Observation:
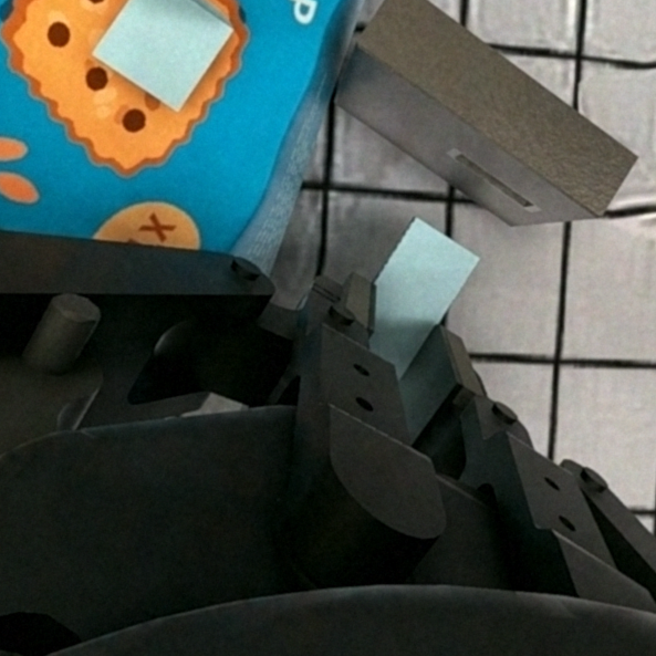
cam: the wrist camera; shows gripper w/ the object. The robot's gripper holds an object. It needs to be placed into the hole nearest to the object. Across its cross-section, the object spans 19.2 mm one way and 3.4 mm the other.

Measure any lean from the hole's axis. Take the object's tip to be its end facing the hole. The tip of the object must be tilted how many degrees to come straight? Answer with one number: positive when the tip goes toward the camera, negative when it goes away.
-6°
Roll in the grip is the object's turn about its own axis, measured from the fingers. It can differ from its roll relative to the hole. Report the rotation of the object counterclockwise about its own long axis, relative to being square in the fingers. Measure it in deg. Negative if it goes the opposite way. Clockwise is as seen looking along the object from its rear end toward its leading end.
-2
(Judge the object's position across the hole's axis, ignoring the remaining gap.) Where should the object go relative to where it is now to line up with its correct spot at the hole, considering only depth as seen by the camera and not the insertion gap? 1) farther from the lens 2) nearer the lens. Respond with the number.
1
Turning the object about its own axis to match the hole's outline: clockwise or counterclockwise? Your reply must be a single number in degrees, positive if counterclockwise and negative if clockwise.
1
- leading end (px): [447, 237]
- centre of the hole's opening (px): [493, 181]
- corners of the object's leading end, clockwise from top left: [413, 216], [416, 216], [480, 258], [477, 257]
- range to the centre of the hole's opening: 16.8 cm
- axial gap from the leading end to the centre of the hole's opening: 19.5 mm
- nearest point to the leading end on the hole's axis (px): [452, 245]
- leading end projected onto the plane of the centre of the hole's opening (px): [489, 171]
